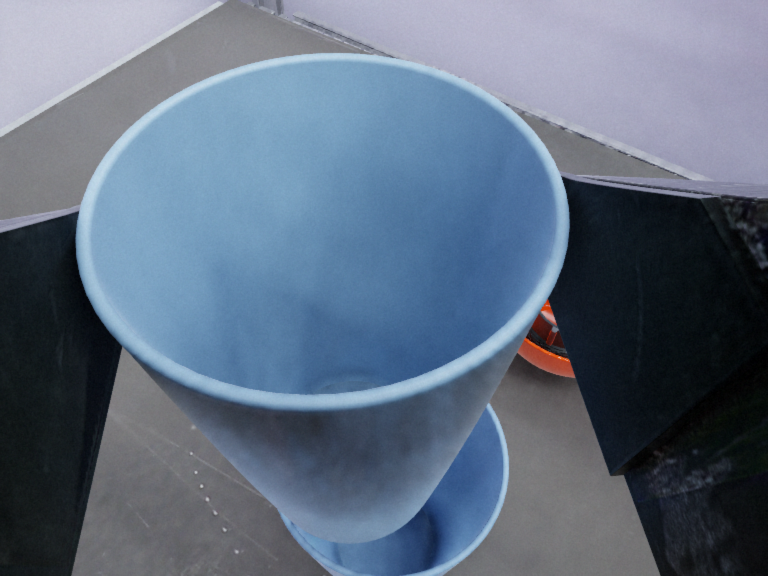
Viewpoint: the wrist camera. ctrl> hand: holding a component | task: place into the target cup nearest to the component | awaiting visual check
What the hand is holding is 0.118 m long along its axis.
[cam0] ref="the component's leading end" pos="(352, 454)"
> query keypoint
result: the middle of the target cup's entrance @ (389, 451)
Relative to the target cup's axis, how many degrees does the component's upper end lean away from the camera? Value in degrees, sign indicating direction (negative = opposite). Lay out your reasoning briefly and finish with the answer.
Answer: Bottom at (352, 454)
50 mm back along its center line: (345, 381)
If it were straight, that would be at (346, 381)
The difference has a component of 0.0 px toward the camera
At about 3.49 px/mm, that's 0.0 / 3.49 = 0.0 mm
Its upper end leans asin(0.0 / 50) = 0° that way
Final answer: 0
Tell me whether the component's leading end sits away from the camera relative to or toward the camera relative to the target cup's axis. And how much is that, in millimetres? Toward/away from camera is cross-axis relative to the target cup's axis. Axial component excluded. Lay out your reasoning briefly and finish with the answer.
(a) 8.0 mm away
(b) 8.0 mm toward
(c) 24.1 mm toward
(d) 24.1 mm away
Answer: Bottom at (352, 454), target cup at (389, 451)
Gap along the axis ≈ 19.5 mm
Pushed straight in, it lands at (354, 474)
Its miss has a component of 22.0 px toward the camera
Scale that way ≈ 2.75 px/mm
Offset = 22.0 / 2.75 = 8.0 mm
Final answer: b
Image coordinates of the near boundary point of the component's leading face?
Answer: (352, 544)
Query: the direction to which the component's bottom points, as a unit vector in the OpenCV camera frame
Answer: [-0.01, 0.60, 0.80]
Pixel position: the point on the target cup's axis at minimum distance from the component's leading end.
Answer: (390, 429)
